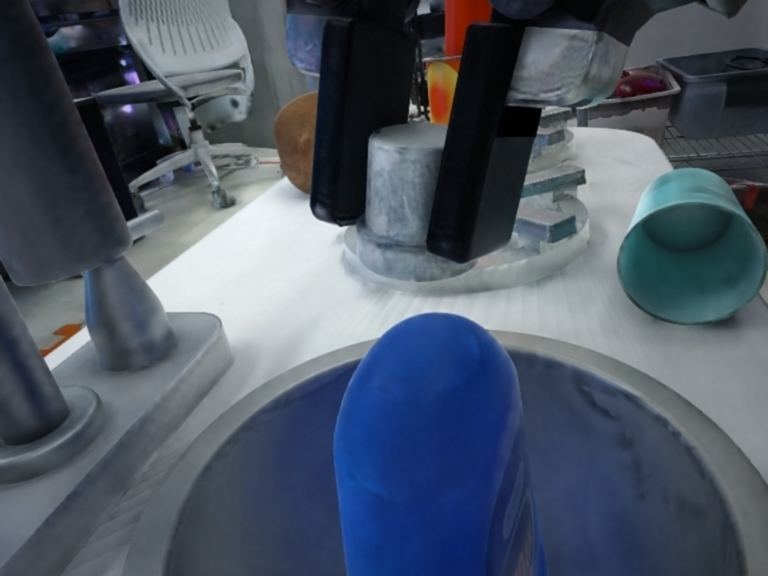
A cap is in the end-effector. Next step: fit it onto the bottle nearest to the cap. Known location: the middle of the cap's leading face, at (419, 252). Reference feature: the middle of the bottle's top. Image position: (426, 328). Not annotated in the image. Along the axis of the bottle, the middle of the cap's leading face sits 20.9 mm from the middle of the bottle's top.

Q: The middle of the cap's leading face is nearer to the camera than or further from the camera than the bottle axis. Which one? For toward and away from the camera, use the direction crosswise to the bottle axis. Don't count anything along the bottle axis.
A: nearer

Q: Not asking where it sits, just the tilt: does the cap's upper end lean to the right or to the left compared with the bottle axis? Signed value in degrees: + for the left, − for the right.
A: -7

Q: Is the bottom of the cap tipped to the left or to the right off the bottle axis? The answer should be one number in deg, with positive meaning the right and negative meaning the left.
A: -7

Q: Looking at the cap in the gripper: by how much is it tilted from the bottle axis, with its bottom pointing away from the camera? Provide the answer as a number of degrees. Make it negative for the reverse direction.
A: 4

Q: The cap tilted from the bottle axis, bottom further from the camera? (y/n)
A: yes
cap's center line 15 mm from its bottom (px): (419, 183)
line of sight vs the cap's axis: 63°
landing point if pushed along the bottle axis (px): (429, 338)
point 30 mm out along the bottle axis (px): (410, 204)
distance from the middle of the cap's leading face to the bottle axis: 4.5 mm
